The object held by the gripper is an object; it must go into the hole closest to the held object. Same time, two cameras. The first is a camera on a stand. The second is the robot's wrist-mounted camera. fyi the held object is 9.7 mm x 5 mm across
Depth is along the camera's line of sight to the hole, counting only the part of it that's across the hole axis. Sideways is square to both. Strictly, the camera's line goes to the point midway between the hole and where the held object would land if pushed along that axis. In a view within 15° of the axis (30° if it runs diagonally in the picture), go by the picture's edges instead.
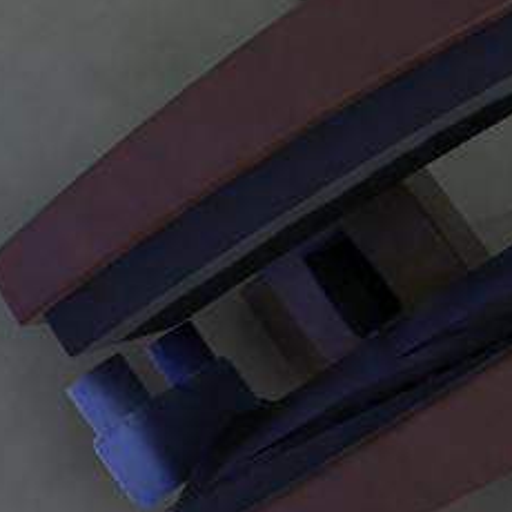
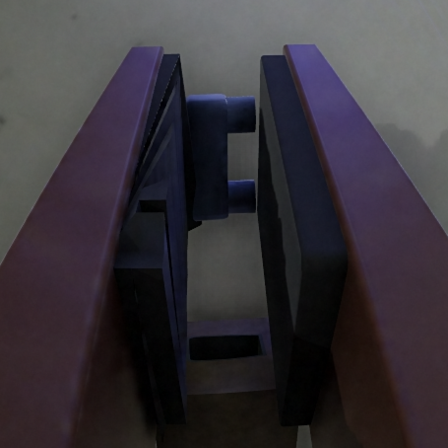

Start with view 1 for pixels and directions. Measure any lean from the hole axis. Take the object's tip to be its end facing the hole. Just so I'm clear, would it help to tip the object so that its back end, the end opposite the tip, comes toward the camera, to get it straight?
No
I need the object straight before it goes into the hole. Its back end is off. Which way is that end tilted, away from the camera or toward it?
Toward the camera.
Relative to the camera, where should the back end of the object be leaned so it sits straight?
Away from the camera
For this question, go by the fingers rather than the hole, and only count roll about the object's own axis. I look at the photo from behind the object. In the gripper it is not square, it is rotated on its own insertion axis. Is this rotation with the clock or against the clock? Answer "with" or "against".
against
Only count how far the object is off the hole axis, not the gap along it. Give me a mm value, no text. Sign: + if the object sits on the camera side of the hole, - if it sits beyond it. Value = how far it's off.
-8
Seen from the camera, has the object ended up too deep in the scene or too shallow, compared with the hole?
Too deep
